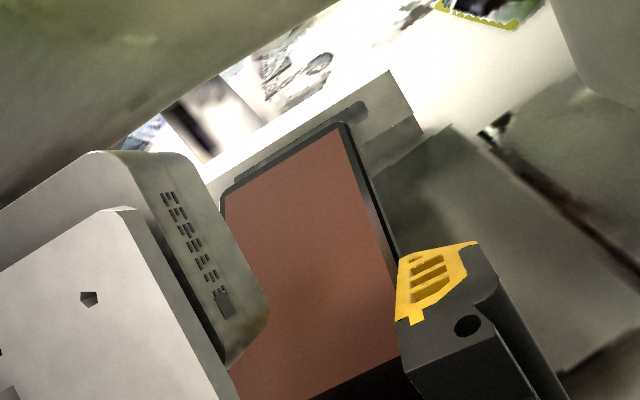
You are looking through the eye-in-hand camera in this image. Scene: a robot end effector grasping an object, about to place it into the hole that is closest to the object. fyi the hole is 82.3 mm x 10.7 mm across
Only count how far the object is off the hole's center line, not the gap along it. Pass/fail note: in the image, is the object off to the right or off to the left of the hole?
Off to the left

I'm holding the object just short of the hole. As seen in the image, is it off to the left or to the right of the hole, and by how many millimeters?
To the left, 9.1 mm

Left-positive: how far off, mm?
9.1 mm

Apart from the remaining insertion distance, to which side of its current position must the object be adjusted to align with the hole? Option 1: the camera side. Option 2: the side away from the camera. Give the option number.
1

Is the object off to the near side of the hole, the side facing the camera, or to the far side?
far

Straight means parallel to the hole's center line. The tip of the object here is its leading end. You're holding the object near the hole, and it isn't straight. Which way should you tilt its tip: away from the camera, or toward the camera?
away

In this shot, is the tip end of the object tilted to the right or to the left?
It's tilted to the left.

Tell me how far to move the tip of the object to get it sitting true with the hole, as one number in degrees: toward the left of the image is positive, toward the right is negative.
-6°

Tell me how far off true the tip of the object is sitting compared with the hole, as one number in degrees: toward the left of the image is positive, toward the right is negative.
6°
